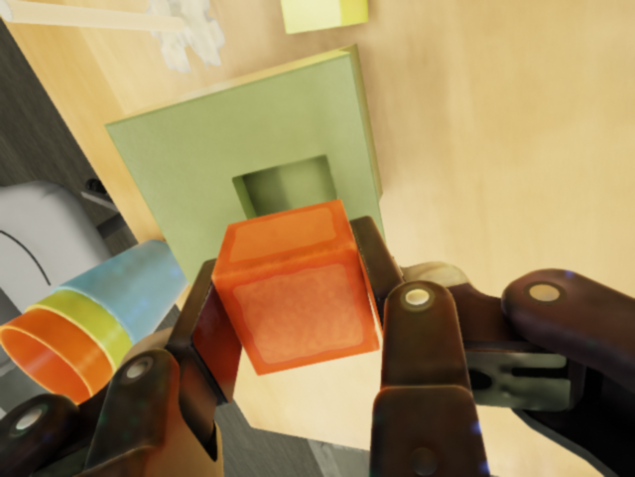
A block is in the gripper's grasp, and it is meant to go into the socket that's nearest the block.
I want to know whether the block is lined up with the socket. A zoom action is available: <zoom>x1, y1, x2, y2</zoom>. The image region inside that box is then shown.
<zoom>210, 140, 490, 420</zoom>
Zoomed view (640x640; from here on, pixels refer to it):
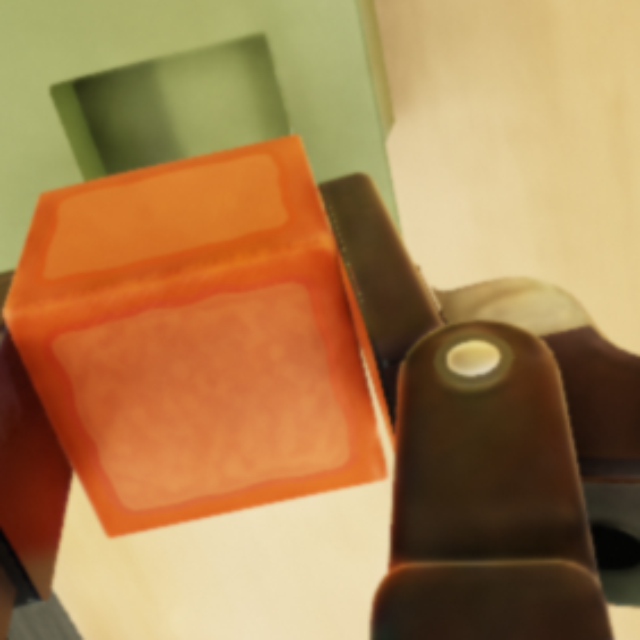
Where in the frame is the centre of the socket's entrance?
[188, 158]
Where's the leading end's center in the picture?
[202, 272]
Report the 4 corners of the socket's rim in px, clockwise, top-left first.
[46, 86], [266, 26], [315, 223], [120, 272]
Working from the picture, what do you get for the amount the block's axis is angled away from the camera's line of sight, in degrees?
32 deg
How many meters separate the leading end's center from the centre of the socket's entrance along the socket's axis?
0.0342 m
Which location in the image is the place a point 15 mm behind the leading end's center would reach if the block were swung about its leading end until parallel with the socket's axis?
[204, 333]
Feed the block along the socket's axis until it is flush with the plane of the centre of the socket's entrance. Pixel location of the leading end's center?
[200, 173]
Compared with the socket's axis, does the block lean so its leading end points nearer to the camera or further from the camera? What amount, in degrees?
0 deg
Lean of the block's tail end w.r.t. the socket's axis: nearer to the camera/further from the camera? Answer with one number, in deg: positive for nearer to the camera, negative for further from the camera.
0
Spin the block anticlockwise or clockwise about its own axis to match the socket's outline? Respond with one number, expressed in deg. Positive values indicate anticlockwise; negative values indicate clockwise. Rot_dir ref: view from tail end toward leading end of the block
1
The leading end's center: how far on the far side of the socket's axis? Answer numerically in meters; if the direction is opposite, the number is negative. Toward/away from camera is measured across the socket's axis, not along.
0.0029
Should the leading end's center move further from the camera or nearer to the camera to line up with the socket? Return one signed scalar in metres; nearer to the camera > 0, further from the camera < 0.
0.0029
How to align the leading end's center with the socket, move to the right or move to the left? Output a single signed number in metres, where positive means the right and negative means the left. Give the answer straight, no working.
-0.0023
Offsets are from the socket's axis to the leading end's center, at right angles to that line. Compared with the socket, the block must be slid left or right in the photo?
Left
